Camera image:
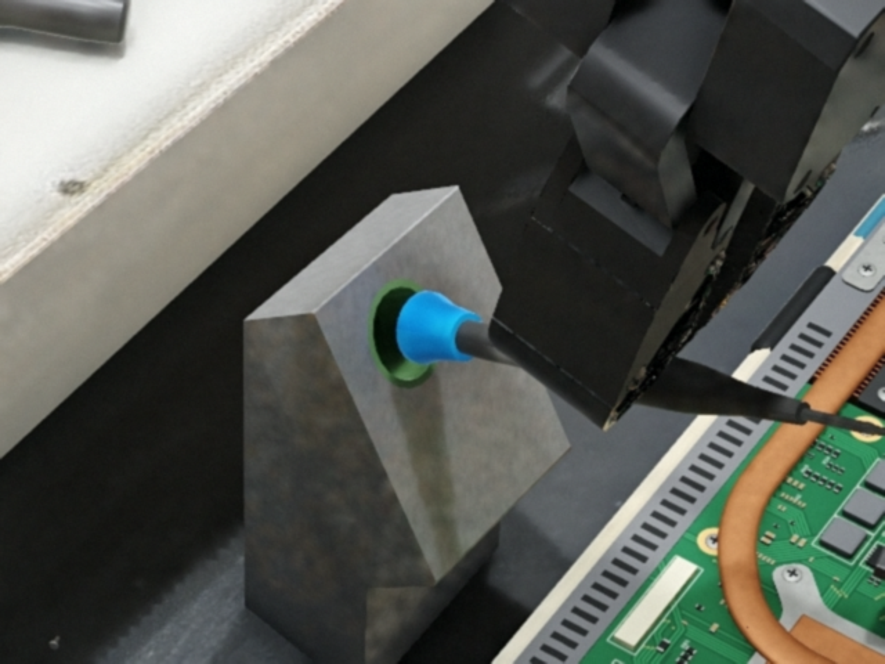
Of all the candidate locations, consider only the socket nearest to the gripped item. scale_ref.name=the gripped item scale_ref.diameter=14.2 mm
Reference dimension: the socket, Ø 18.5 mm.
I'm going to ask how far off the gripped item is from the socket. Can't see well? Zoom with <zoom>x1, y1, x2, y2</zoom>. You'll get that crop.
<zoom>320, 230, 510, 420</zoom>
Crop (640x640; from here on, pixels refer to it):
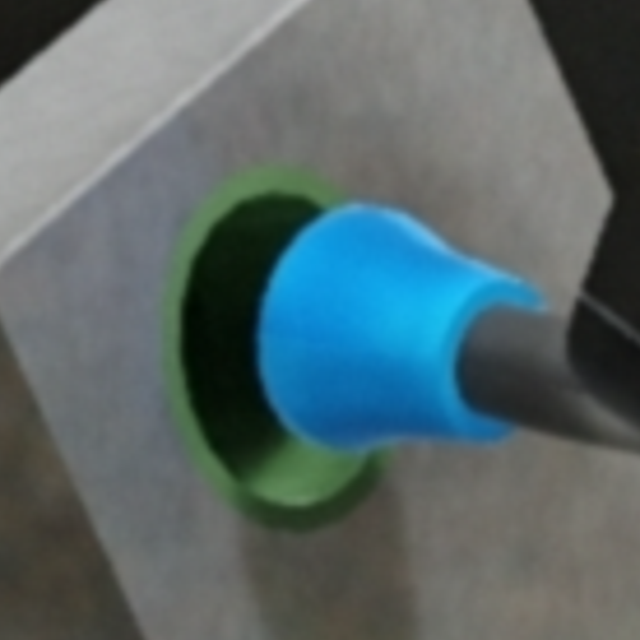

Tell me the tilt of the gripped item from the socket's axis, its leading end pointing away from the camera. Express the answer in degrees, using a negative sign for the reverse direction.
4

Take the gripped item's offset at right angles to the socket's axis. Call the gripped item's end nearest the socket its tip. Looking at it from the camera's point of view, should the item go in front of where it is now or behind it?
behind

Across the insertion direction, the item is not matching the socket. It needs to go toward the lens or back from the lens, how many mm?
Back from the lens, 1.1 mm.

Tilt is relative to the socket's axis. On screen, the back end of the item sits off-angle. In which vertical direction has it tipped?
Down

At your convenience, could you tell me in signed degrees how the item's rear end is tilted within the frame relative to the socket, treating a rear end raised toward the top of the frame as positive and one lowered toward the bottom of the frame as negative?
-13°
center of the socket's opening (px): [286, 348]
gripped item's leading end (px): [333, 323]
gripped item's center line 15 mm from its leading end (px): [514, 364]
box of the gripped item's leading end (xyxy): [246, 204, 419, 442]
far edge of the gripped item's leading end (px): [420, 316]
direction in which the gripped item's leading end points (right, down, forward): [-0.70, -0.16, 0.69]
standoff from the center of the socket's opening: 0.49 cm
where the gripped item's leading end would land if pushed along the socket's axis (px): [272, 329]
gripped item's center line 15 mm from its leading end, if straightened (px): [525, 303]
